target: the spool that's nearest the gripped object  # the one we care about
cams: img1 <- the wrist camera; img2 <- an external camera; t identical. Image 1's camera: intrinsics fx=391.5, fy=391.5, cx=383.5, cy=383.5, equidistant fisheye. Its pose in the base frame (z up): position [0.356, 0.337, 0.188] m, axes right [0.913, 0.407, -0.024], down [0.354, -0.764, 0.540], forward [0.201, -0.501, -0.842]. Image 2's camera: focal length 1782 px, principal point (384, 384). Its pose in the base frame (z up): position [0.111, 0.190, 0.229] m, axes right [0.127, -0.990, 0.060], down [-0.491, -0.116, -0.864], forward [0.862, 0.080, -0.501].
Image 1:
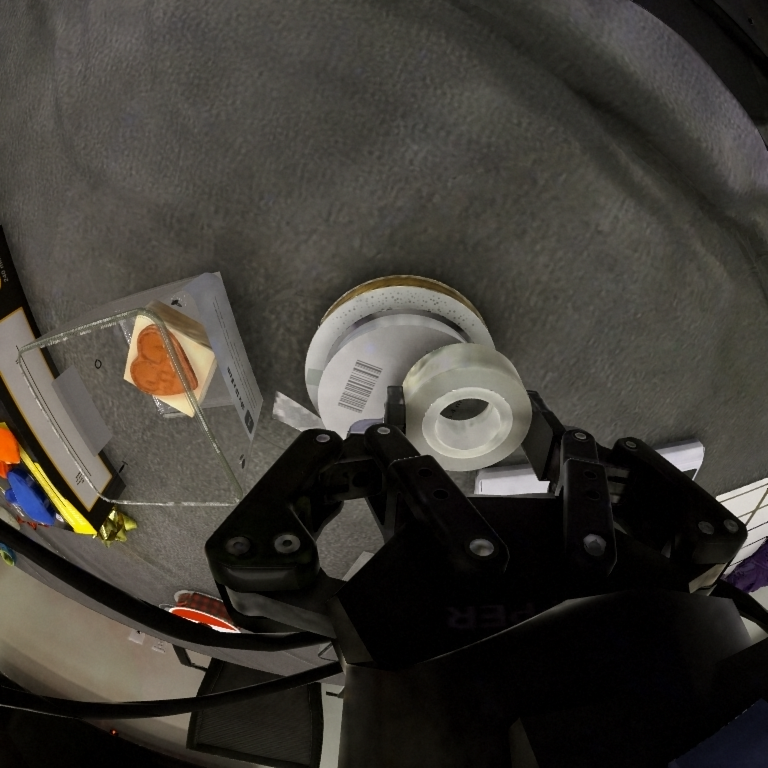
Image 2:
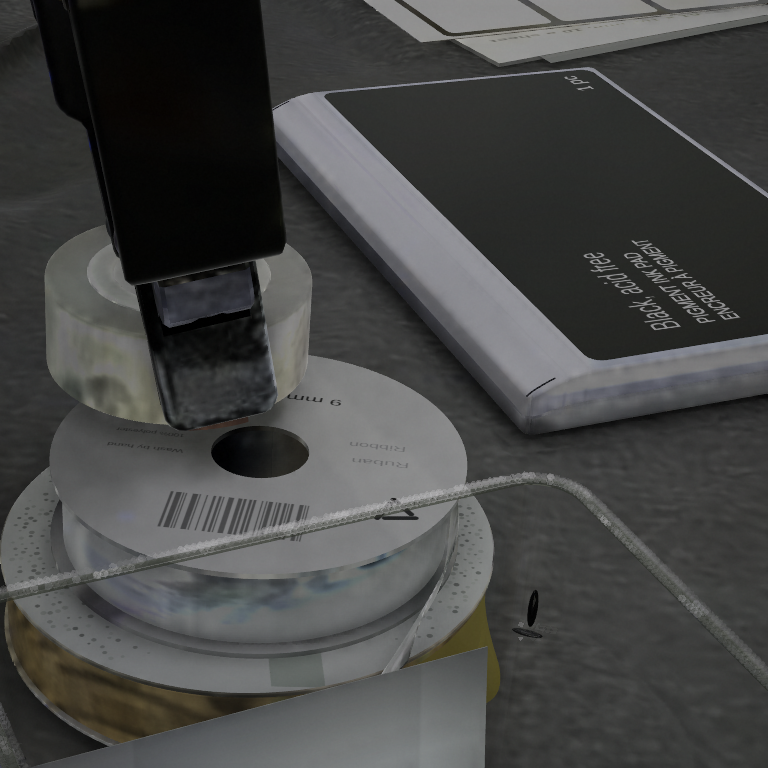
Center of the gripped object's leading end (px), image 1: (459, 396)
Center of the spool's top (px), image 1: (405, 406)
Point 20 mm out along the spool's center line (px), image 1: (405, 433)
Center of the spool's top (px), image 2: (260, 450)
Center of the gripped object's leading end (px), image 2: (179, 359)
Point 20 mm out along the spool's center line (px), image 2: (263, 363)
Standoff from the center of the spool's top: 9 mm
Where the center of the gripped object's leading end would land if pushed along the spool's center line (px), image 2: (179, 397)
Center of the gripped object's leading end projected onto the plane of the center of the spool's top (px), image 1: (456, 385)
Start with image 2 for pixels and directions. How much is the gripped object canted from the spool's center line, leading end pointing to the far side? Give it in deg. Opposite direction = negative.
0
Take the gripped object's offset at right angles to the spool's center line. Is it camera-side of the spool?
No.
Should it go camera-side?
Yes.
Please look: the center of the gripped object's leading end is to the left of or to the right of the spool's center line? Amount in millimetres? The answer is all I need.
17 mm left
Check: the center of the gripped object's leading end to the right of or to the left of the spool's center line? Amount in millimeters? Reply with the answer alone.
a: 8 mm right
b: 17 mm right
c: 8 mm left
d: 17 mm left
d
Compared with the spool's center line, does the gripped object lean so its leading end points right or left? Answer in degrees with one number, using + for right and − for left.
-1
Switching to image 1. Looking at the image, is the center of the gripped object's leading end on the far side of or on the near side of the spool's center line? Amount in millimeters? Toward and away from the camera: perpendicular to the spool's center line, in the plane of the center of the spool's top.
8 mm to the near side
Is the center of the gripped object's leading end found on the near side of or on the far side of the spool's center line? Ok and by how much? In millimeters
8 mm to the near side
